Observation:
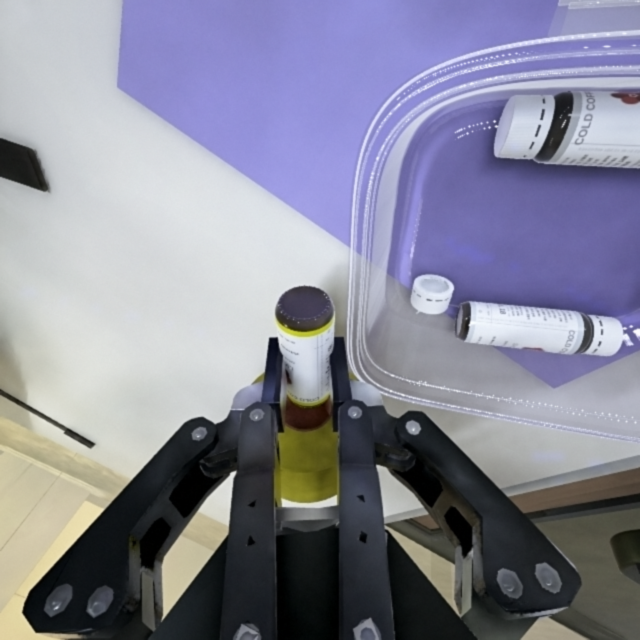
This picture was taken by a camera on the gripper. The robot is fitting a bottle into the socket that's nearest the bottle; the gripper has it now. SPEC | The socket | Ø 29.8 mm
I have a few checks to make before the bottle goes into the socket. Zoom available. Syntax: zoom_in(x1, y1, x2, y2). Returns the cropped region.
zoom_in(170, 260, 450, 540)
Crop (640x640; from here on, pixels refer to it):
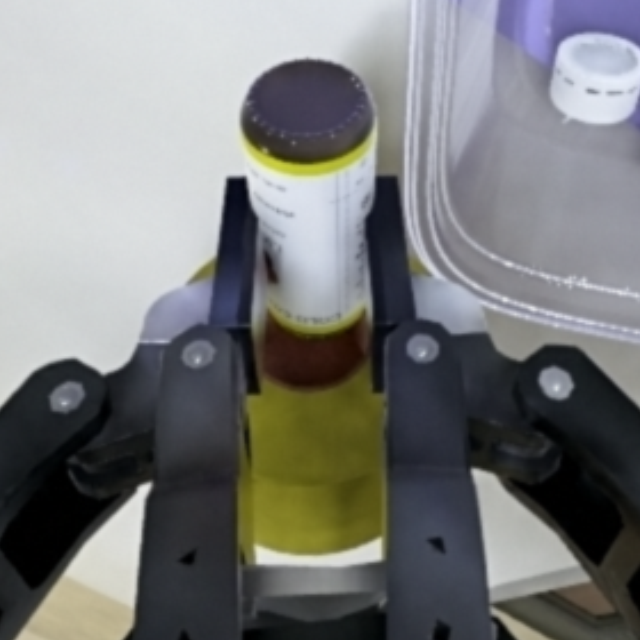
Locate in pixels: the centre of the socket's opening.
(309, 334)
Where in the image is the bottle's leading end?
(318, 311)
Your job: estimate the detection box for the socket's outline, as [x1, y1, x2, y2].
[250, 286, 368, 387]
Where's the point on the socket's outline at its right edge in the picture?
(368, 330)
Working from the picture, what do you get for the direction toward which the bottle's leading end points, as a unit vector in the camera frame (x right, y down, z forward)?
[0.00, 0.69, 0.72]
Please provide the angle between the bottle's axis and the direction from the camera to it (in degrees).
30.7°
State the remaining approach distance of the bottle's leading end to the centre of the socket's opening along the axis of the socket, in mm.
12.1 mm
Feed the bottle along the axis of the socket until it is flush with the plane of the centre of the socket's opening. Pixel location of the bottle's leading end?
(319, 341)
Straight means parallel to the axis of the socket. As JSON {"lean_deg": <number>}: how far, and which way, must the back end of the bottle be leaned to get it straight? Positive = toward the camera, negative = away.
{"lean_deg": -6.0}
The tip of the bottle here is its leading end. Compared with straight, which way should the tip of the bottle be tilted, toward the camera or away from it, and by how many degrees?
Toward the camera, 6.0°
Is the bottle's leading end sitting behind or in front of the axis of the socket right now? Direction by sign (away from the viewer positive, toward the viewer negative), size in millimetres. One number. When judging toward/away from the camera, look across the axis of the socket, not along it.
-2.3
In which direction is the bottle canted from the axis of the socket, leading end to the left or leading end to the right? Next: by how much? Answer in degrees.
Right, 0.4°
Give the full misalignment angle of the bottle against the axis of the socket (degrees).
6.0°
